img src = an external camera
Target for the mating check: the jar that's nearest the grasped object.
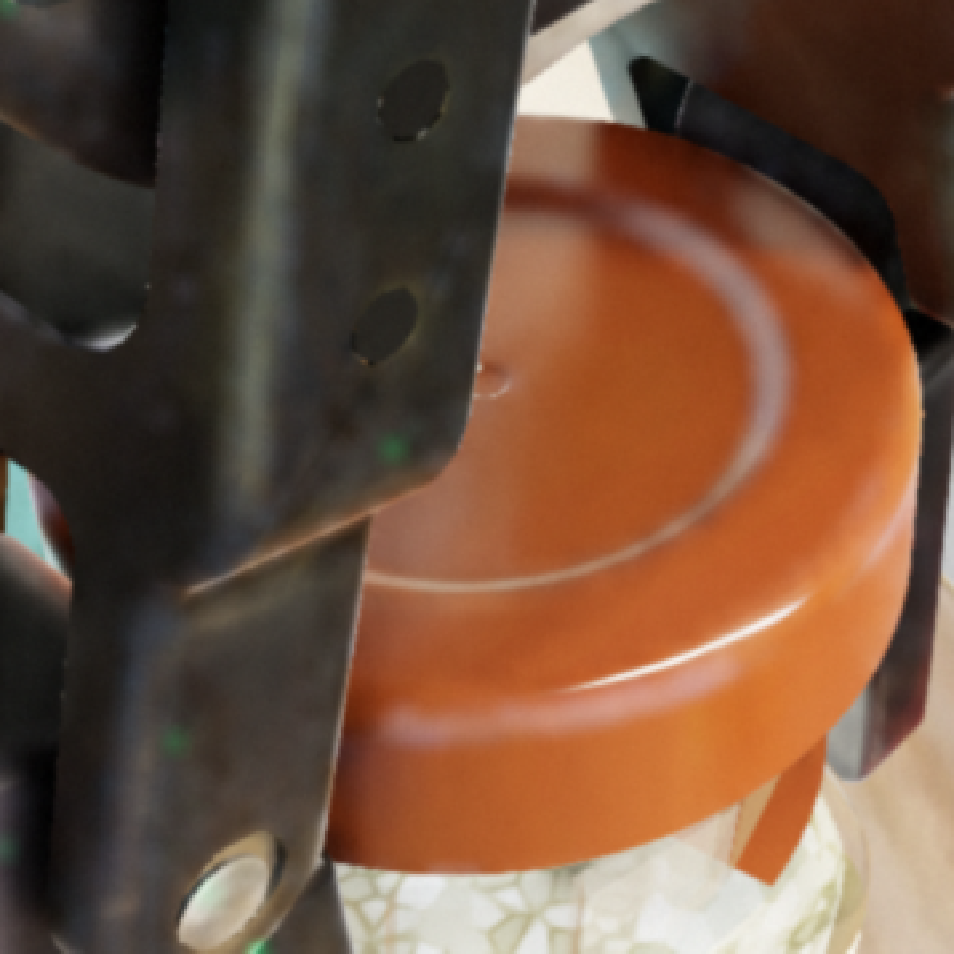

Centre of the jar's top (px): (469, 604)
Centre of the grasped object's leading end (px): (497, 533)
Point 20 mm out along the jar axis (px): (481, 369)
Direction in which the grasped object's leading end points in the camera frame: [-0.07, 0.73, 0.68]
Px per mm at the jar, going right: 18.1
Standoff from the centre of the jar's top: 8.3 mm
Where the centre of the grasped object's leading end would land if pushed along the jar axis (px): (491, 624)
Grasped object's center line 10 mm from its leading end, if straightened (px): (504, 412)
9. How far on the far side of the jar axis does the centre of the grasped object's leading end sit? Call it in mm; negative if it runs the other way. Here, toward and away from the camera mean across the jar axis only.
-1.3
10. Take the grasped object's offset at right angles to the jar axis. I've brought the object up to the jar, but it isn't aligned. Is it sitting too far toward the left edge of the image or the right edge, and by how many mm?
The right edge, 1.3 mm
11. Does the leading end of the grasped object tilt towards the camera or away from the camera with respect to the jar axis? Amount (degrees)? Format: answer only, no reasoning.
6° towards
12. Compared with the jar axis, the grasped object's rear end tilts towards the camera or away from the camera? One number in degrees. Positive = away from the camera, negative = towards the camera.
6
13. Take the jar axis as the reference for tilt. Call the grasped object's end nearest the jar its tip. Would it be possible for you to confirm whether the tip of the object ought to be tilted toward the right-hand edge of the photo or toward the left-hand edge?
It ought to be tilted toward the left-hand edge.
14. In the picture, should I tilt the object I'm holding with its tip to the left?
Yes
